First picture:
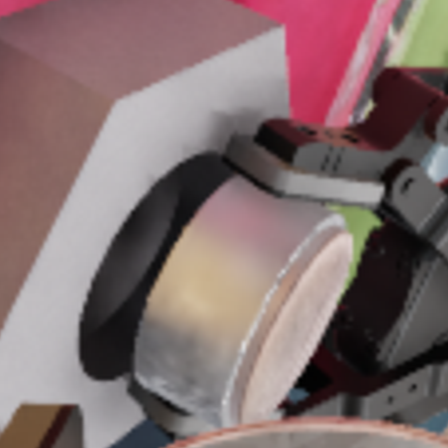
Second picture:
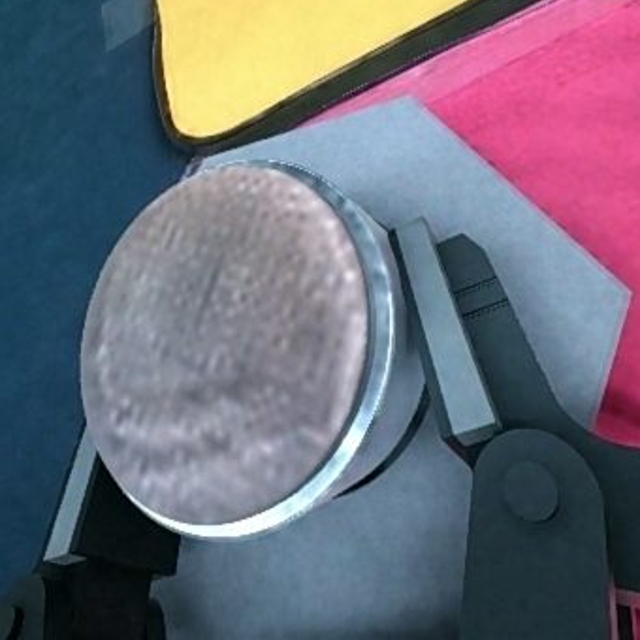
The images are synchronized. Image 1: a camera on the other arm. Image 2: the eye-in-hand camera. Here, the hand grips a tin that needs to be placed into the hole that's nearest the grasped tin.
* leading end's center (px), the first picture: (199, 279)
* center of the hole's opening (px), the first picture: (160, 268)
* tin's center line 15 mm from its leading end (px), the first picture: (252, 307)
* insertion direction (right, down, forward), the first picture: [-0.84, -0.44, 0.32]
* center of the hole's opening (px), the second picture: (300, 335)
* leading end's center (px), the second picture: (289, 333)
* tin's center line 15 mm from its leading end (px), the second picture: (250, 327)
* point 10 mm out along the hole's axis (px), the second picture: (278, 329)
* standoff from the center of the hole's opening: 9.8 mm
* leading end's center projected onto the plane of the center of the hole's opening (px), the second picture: (310, 339)
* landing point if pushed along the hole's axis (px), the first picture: (166, 260)

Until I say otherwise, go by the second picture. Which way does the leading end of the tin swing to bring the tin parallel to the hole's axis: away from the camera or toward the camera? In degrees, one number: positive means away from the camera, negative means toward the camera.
-3

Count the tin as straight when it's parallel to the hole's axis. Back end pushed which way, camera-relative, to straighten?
Away from the camera.

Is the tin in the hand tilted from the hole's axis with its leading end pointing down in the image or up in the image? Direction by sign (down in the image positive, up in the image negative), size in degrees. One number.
-4

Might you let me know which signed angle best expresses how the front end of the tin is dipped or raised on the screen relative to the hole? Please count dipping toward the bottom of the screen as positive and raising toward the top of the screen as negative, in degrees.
-4°

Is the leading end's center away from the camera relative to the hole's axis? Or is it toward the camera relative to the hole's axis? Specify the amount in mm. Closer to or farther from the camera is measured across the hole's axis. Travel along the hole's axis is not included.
2.7 mm toward
